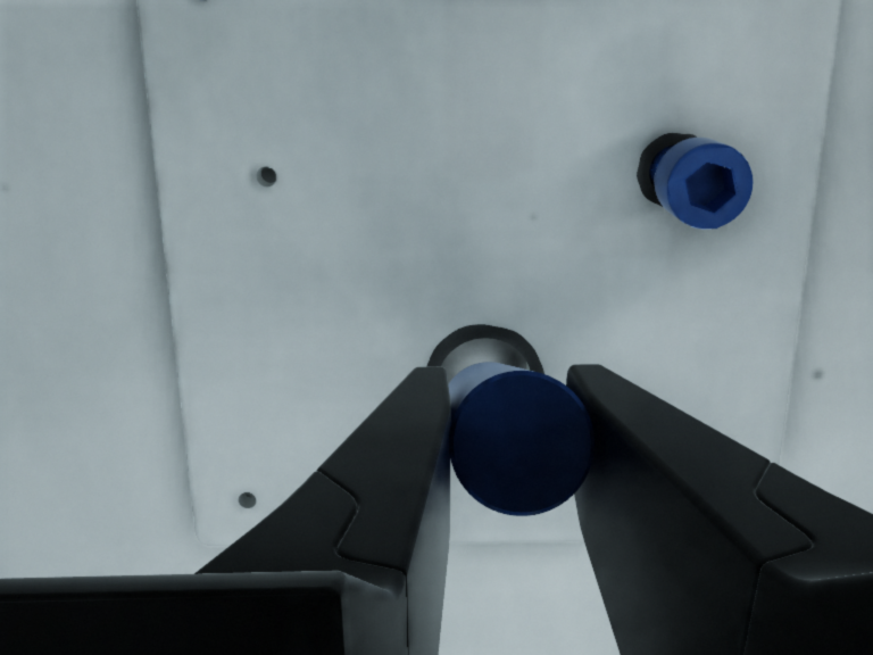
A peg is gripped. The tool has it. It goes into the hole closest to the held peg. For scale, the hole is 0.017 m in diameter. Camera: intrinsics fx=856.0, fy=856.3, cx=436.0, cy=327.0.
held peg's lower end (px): (488, 409)
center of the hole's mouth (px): (484, 382)
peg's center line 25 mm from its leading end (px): (501, 422)
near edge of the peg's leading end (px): (479, 362)
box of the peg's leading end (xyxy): [440, 361, 536, 457]
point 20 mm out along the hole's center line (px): (492, 430)
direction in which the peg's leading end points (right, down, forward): [-0.01, 0.03, 1.00]
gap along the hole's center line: 1.2 cm
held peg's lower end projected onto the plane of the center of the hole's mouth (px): (483, 382)
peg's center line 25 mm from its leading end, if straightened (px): (501, 481)
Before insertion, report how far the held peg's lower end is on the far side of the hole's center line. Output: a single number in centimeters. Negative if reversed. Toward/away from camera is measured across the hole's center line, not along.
0.0
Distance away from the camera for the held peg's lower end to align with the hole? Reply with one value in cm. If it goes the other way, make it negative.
0.0
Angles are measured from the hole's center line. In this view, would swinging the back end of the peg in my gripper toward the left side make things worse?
No
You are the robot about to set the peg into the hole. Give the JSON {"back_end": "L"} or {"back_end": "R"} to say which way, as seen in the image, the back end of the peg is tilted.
{"back_end": "R"}
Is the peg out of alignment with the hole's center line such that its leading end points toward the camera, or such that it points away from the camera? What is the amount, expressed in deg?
19.5 degrees away
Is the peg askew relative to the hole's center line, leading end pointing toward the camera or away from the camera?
away
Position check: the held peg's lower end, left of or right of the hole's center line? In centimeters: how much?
0.0 cm
